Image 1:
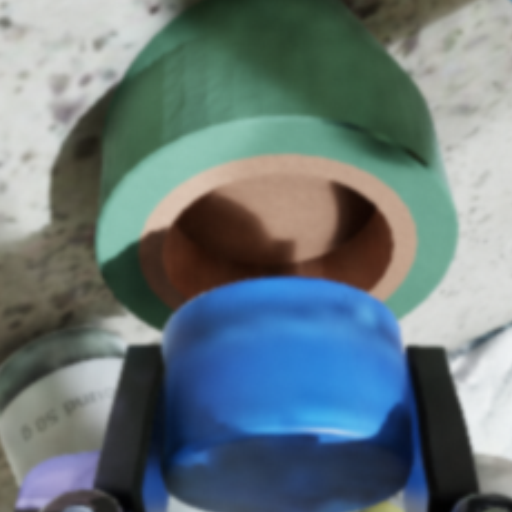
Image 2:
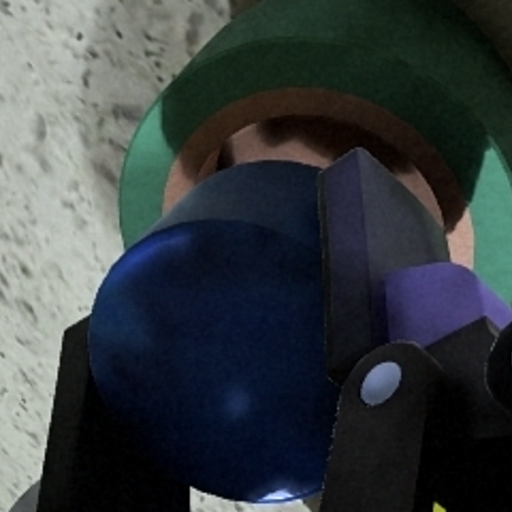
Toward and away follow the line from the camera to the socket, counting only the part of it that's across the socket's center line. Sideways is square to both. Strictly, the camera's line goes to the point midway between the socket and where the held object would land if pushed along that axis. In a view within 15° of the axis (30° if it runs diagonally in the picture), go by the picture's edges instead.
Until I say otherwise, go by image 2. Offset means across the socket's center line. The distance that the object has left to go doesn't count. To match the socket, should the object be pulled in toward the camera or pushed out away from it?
Pushed out
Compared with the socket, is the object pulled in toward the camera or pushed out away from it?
Pulled in
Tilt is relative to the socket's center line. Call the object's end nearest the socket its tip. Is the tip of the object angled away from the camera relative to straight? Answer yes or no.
yes
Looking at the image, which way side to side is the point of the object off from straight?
Right
